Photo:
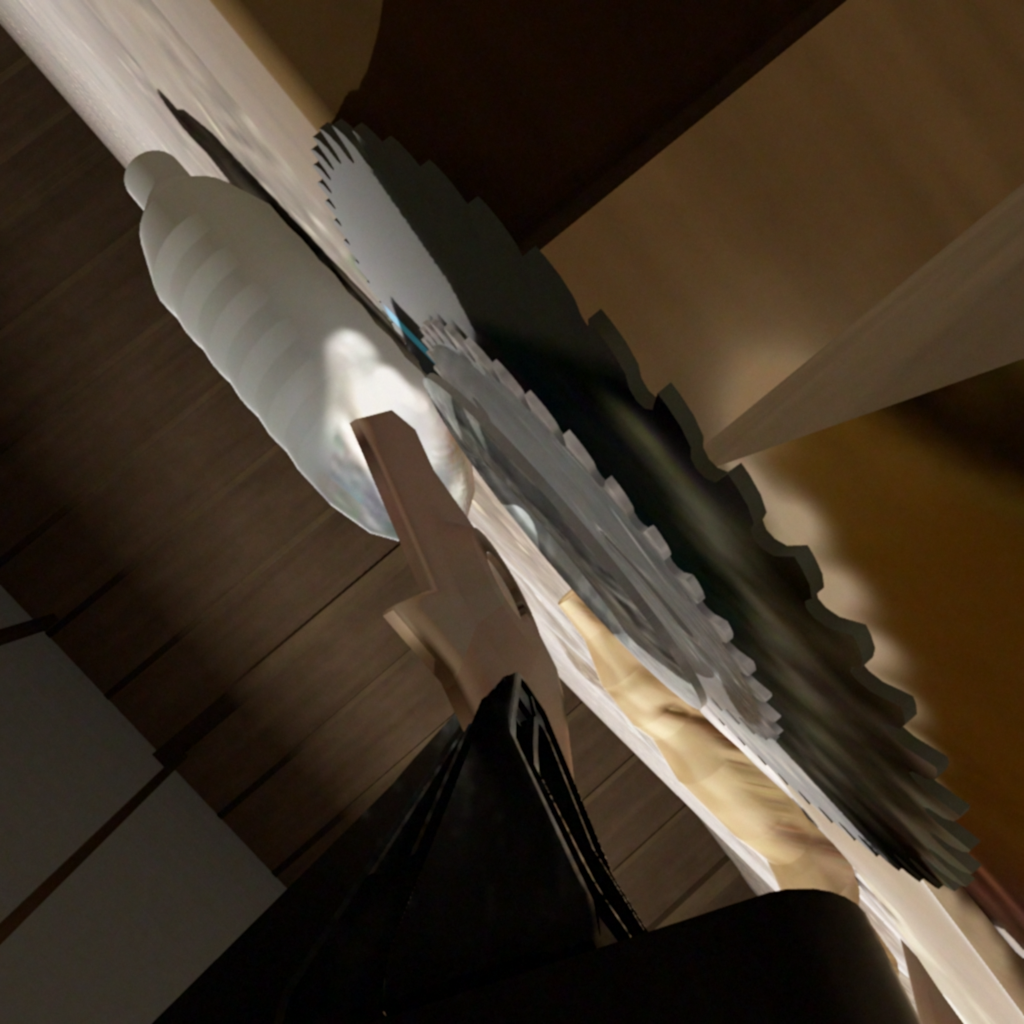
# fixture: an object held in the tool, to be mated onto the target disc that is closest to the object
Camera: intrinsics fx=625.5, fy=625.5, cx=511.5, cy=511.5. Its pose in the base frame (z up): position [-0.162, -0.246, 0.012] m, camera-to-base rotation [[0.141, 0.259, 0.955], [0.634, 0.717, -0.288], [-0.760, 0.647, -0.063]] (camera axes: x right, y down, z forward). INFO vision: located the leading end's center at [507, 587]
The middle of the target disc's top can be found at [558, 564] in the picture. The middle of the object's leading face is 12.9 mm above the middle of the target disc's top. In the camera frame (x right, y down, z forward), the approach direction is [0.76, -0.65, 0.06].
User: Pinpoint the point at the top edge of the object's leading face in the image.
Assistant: [471, 522]
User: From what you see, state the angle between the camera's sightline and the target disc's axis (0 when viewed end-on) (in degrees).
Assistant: 86°
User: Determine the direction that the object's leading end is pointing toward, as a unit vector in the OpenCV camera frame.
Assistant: [0.86, -0.50, -0.10]
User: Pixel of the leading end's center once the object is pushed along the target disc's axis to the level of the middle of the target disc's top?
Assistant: [543, 556]
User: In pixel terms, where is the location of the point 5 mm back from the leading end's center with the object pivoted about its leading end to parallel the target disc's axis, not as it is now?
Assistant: [493, 599]
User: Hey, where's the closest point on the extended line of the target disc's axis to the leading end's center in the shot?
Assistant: [516, 601]
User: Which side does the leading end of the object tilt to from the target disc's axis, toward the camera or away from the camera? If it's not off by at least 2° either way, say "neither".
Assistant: toward
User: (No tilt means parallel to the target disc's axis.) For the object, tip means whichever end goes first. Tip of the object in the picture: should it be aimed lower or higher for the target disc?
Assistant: higher
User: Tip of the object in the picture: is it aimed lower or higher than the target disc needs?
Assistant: lower
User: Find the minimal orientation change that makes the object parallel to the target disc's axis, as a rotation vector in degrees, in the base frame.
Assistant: [-13, -6, 0]
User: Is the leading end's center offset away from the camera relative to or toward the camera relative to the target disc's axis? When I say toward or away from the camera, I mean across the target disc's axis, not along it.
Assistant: away
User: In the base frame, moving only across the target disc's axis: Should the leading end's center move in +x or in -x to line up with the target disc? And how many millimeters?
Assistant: -x, 26 mm
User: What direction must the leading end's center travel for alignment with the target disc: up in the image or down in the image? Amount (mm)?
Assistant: down, 4 mm
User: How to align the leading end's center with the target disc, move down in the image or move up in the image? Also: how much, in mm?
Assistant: down, 4 mm
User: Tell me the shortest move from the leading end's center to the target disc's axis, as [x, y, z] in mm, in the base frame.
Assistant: [-26.5, 9.4, 0.0]
